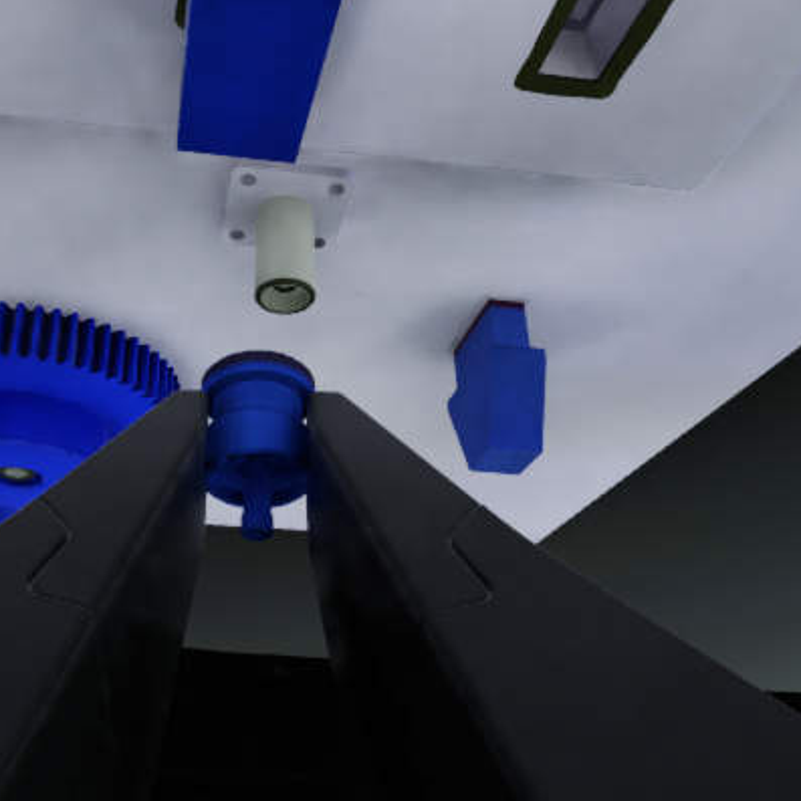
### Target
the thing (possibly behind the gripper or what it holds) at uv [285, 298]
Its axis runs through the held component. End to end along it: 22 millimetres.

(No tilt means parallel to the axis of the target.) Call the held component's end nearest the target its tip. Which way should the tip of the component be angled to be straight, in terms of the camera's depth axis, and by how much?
Toward the camera, 10°
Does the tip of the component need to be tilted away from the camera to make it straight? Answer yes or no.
no
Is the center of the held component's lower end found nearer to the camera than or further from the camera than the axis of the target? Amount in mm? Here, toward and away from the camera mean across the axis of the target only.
2.1 mm nearer
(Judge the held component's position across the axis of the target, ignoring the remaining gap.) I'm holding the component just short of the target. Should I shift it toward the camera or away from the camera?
I should shift it away from the camera.
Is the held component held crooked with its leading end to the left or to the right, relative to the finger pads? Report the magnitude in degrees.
0°
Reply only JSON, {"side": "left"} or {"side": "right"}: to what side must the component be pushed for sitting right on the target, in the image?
{"side": "right"}
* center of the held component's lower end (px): [258, 382]
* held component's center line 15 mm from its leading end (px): [257, 481]
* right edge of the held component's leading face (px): [314, 382]
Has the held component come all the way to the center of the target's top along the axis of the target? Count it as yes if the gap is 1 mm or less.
no
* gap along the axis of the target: 14.4 mm
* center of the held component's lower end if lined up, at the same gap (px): [286, 390]
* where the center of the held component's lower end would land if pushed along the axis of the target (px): [258, 290]
